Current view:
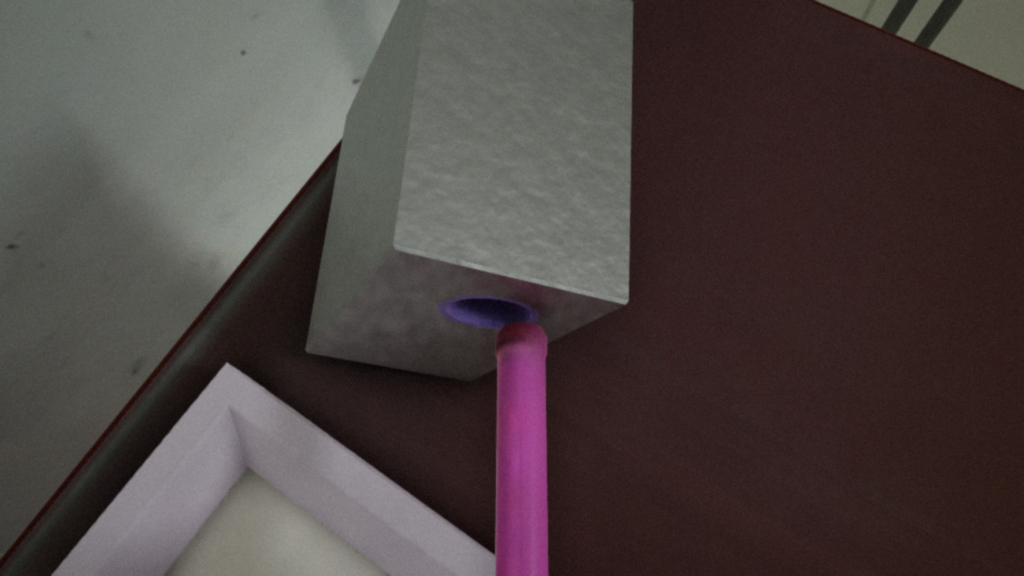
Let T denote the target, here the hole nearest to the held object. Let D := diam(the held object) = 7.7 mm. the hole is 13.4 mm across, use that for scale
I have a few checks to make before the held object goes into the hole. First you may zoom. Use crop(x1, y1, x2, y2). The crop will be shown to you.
crop(360, 290, 620, 550)
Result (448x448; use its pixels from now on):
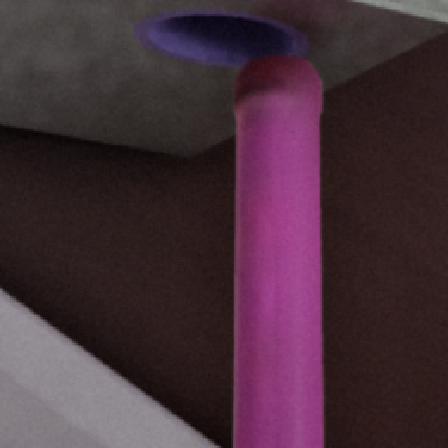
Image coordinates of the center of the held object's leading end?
[277, 65]
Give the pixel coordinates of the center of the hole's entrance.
[221, 40]
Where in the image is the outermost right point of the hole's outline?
[296, 45]
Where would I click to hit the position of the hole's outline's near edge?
[222, 14]
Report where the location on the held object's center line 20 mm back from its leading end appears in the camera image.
[278, 296]
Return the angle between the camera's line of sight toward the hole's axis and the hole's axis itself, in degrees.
71
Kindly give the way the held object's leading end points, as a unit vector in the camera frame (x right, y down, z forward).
[0.00, -0.93, 0.36]
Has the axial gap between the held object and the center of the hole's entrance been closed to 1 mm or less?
No
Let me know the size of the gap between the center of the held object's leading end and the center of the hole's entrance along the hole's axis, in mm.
3
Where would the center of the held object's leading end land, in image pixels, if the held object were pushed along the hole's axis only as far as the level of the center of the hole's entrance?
[280, 33]
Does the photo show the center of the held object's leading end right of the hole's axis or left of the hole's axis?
Right
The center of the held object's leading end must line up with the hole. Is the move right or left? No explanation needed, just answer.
Left
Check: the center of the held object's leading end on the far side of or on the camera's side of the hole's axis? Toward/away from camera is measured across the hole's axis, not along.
Camera's side
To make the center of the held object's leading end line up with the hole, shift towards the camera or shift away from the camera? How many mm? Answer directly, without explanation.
3 mm away
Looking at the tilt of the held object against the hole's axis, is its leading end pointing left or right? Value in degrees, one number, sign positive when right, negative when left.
-4
